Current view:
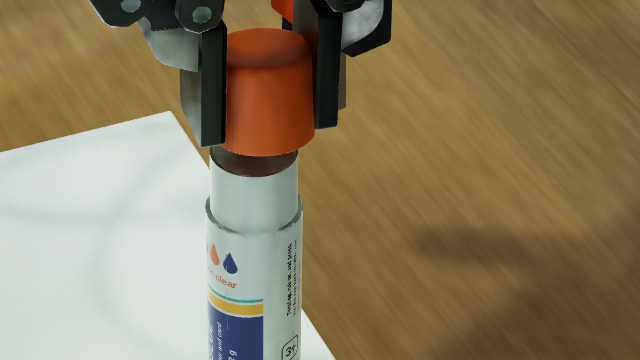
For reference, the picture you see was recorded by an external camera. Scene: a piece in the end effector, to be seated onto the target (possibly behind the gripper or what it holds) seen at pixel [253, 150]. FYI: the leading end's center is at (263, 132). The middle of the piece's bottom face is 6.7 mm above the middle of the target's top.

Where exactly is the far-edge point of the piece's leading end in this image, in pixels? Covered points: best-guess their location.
(264, 109)
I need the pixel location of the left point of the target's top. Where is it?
(209, 150)
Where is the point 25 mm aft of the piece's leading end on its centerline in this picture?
(260, 48)
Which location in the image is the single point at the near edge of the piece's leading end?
(263, 156)
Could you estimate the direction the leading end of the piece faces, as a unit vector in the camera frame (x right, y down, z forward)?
[0.02, 0.88, 0.48]
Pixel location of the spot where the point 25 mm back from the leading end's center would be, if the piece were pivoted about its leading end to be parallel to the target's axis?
(263, 56)
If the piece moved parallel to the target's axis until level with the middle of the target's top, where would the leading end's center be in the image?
(263, 152)
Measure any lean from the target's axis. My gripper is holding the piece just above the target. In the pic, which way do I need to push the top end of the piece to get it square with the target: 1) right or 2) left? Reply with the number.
1
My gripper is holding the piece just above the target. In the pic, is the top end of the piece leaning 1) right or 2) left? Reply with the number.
2
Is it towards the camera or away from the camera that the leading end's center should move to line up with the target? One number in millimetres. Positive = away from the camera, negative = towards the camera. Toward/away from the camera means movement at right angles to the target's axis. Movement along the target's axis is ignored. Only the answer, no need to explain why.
1.1
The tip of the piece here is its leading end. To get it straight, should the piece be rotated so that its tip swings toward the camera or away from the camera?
Away from the camera
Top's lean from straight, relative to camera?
9° away from the camera.
